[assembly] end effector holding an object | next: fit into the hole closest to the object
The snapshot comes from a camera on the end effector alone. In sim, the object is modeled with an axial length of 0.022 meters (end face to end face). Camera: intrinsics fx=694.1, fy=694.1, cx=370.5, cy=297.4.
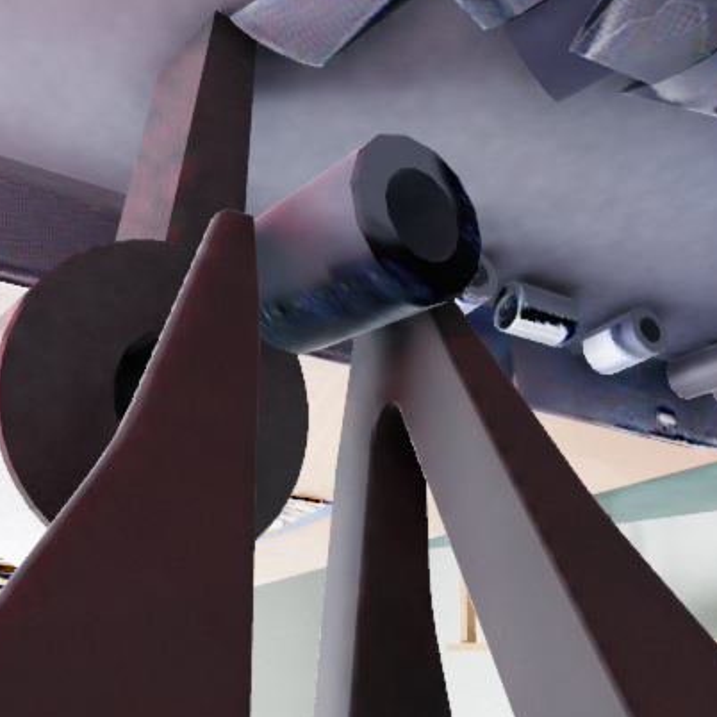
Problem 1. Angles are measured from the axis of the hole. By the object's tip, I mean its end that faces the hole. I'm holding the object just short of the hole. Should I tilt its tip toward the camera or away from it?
Toward the camera.
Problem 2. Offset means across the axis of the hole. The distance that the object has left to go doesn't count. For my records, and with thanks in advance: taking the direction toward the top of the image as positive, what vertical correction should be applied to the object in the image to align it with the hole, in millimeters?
-6.1 mm
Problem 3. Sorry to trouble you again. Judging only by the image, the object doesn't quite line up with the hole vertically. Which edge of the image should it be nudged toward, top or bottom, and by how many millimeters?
Bottom, 6.1 mm
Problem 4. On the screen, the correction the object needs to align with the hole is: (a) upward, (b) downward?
(b) downward
